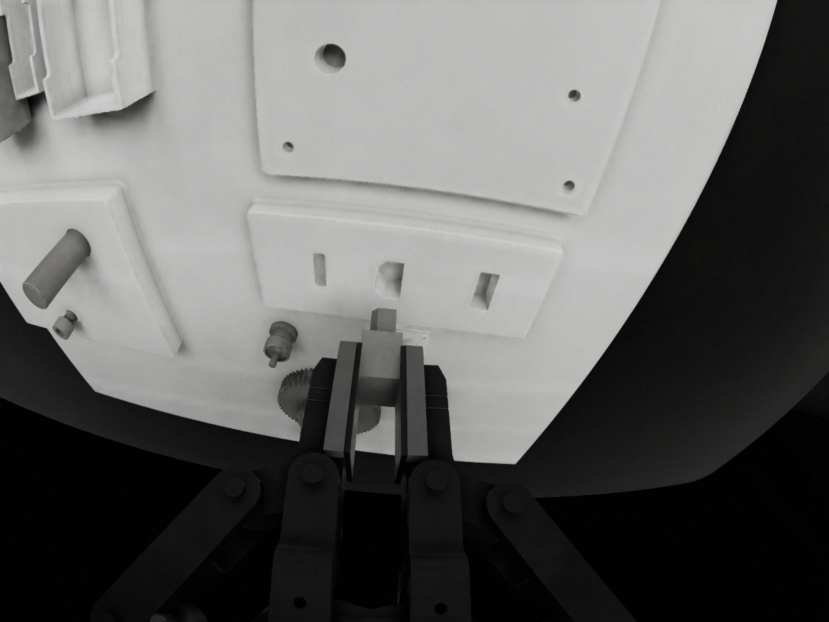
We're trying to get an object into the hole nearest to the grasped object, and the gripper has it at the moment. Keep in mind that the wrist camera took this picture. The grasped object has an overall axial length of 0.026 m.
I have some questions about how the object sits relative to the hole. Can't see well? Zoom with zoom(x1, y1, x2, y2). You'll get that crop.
zoom(290, 240, 500, 450)
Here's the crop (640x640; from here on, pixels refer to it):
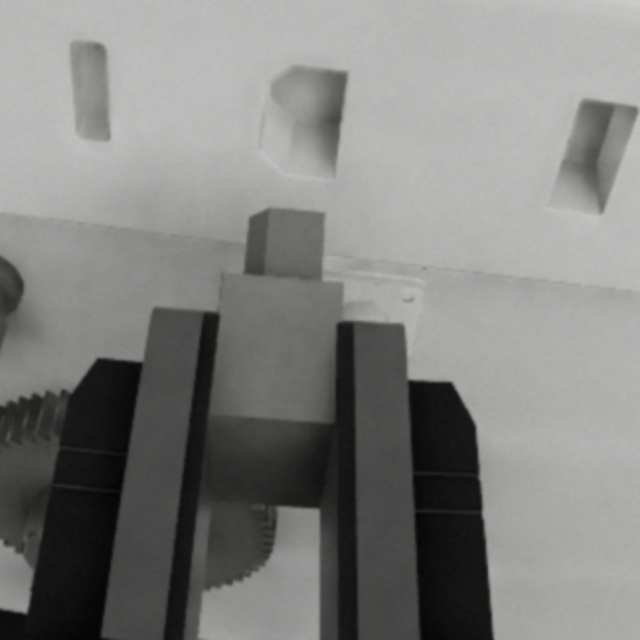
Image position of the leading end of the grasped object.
(283, 253)
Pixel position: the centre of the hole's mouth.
(301, 124)
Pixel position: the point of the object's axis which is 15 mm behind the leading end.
(274, 371)
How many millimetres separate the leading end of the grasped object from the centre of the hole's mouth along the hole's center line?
23 mm
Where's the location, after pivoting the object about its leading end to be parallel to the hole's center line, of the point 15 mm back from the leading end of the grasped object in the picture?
(266, 360)
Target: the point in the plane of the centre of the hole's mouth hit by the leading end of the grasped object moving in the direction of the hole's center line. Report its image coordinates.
(305, 114)
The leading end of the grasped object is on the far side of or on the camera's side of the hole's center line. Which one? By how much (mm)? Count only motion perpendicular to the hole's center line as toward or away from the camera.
2 mm to the camera's side
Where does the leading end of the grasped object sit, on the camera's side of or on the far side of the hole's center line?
Camera's side
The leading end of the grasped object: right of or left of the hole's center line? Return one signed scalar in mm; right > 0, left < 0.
0
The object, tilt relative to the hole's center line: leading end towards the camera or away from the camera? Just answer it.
Towards
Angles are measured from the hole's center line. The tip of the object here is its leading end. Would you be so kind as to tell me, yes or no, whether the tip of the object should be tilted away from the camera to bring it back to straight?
Yes
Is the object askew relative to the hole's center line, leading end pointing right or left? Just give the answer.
Left
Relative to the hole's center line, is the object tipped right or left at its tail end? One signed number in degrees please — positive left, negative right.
-4
